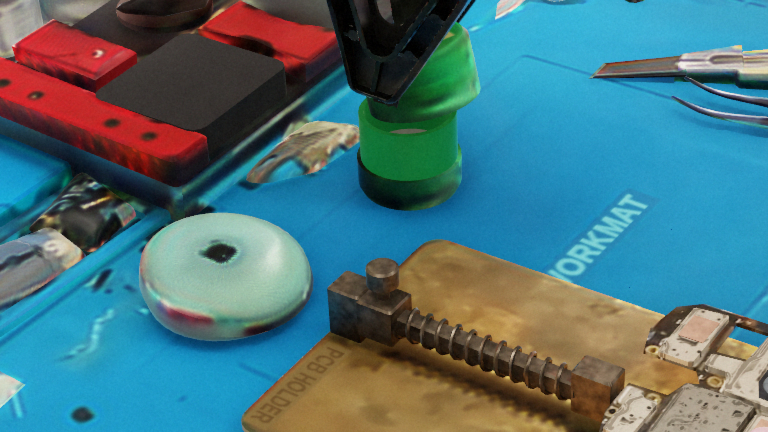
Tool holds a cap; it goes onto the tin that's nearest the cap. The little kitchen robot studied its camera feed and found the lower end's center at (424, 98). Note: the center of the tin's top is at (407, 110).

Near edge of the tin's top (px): (408, 136)
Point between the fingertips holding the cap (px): (396, 64)
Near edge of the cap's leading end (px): (424, 120)
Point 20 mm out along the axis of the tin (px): (404, 44)
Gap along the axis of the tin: 4.8 mm
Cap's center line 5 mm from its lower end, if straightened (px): (424, 81)
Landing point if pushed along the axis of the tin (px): (425, 113)
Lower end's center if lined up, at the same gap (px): (406, 94)
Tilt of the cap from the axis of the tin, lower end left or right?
Right
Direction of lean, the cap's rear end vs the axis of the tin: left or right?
Left
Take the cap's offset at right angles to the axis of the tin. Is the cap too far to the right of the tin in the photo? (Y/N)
Y
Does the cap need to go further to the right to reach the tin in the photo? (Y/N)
N
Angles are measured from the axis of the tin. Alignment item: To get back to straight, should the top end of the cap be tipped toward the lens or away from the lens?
The top end should be tipped 9° toward the lens.
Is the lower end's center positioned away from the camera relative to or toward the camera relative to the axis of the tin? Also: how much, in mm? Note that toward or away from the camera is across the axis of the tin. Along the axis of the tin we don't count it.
2.2 mm toward
